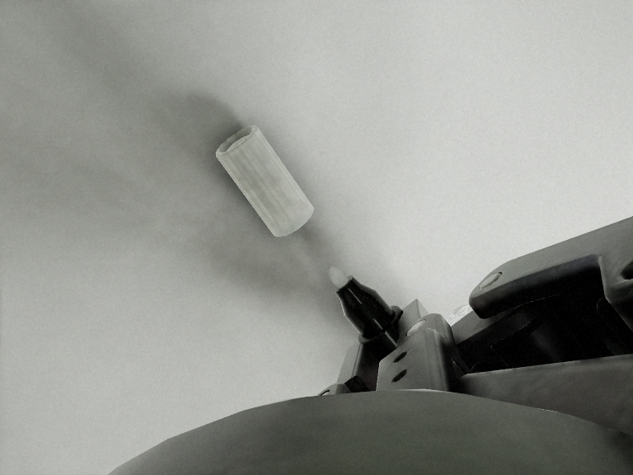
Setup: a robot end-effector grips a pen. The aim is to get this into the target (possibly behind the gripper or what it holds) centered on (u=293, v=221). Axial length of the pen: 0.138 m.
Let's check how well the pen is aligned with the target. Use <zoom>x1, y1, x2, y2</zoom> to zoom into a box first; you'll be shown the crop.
<zoom>250, 200, 430, 380</zoom>
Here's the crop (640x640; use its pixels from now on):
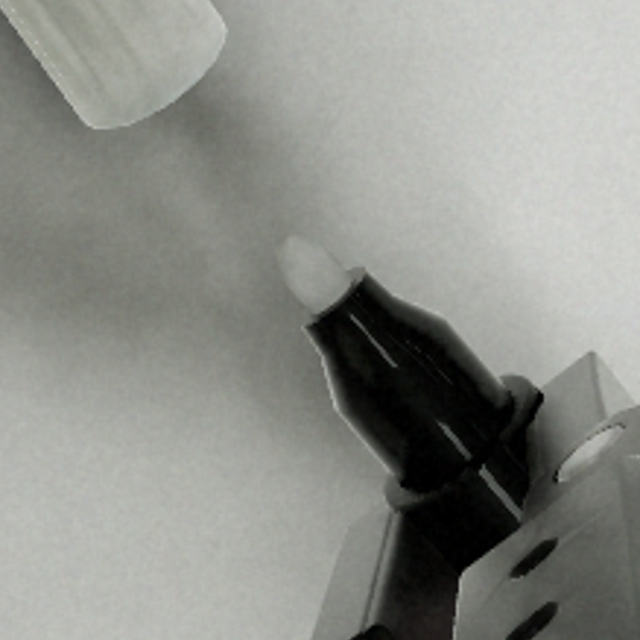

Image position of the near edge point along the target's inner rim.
(172, 98)

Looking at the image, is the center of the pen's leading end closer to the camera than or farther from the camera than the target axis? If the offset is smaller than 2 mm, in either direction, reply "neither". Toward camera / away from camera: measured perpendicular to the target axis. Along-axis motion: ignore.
Closer

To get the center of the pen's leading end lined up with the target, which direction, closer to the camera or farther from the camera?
Farther

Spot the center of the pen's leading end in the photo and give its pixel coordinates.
(281, 237)

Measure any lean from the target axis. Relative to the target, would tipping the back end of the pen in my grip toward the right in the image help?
No

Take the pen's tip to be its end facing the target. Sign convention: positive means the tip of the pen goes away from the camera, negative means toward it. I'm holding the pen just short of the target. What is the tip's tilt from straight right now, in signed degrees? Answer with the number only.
15.3

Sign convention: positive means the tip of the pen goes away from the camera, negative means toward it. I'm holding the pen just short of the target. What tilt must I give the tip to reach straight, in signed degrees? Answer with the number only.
-15.3

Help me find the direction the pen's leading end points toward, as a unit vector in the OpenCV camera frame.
[-0.64, -0.74, -0.18]

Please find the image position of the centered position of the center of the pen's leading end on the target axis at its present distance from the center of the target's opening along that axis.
(240, 193)

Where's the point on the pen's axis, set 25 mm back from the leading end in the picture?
(486, 474)

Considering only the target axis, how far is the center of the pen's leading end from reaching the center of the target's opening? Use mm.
12.8 mm

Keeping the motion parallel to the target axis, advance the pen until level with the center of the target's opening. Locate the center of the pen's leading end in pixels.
(192, 112)

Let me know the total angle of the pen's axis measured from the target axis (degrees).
16.2°
